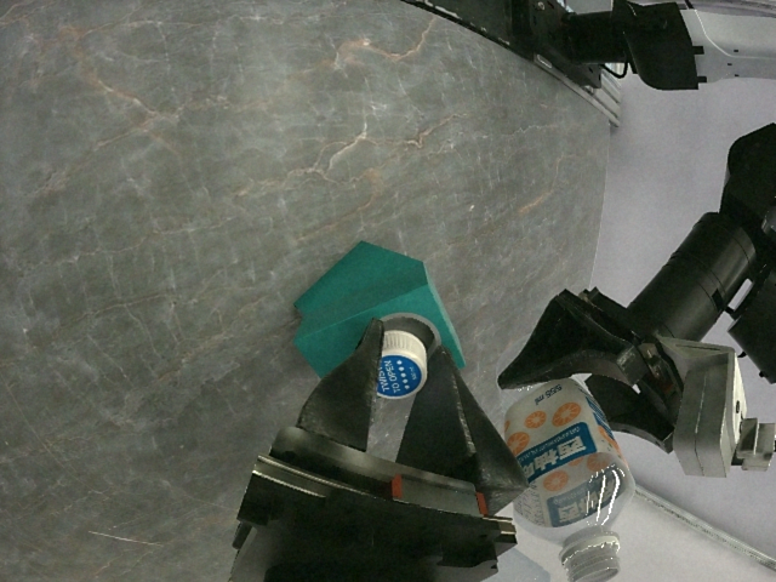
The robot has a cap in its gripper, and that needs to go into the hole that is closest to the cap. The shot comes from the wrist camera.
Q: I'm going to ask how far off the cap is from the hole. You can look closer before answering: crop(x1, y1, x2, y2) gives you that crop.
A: crop(340, 250, 500, 410)
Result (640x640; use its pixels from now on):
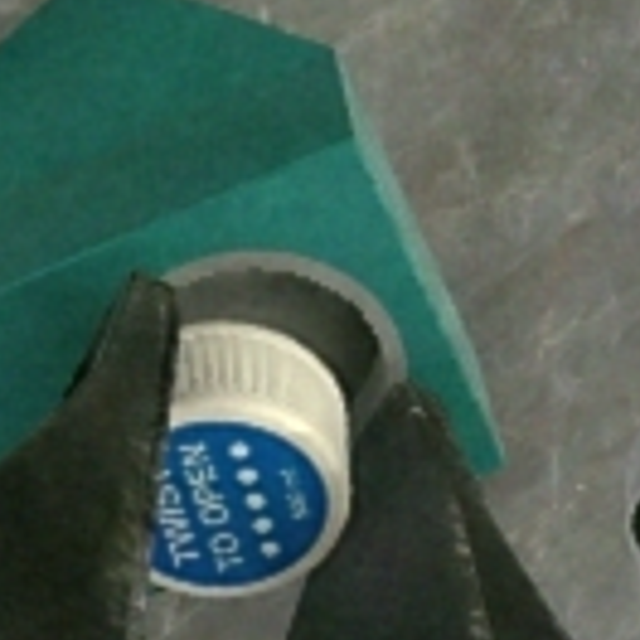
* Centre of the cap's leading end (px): (220, 426)
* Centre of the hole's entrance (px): (253, 384)
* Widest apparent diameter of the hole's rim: 267 px
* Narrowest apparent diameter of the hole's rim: 216 px
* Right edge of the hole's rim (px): (386, 380)
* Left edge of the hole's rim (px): (119, 386)
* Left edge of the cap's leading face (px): (95, 427)
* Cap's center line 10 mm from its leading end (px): (219, 477)
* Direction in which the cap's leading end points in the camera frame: [0.03, -0.43, 0.90]
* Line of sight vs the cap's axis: 37°
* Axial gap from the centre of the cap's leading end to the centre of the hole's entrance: 5.7 mm
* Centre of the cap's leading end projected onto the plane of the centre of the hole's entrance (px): (220, 399)
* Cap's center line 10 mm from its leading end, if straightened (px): (220, 478)
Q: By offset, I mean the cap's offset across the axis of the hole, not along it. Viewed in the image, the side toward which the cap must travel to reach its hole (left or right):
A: Right
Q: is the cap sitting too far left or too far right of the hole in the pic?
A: too far left
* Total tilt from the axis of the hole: 1°
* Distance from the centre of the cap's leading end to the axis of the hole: 4.7 mm
